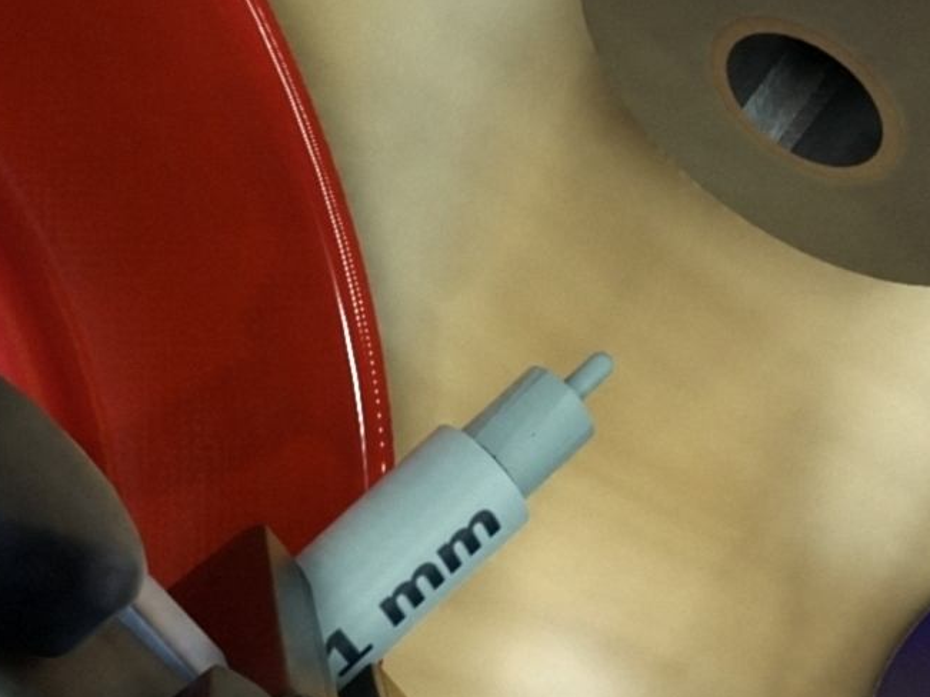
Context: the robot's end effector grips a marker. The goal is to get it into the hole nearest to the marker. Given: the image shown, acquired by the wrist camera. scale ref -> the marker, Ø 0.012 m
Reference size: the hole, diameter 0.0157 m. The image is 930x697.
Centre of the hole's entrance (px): [802, 103]
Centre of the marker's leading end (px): [609, 356]
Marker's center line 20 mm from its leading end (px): [456, 498]
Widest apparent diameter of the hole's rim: 179 px
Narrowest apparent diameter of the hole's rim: 103 px
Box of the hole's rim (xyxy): [726, 33, 883, 167]
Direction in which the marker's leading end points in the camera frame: [0.73, -0.68, 0.11]
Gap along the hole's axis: 26.2 mm
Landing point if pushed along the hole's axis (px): [780, 131]
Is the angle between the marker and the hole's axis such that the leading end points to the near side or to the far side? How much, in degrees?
7 deg to the far side
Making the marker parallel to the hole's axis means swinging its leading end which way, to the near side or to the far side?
Near side
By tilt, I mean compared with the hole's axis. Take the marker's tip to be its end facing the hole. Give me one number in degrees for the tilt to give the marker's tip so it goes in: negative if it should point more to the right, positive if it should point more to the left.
+10°
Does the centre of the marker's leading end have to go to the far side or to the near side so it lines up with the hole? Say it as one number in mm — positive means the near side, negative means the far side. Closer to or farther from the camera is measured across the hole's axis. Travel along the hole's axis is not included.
+5.8
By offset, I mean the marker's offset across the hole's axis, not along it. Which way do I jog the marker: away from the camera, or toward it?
toward
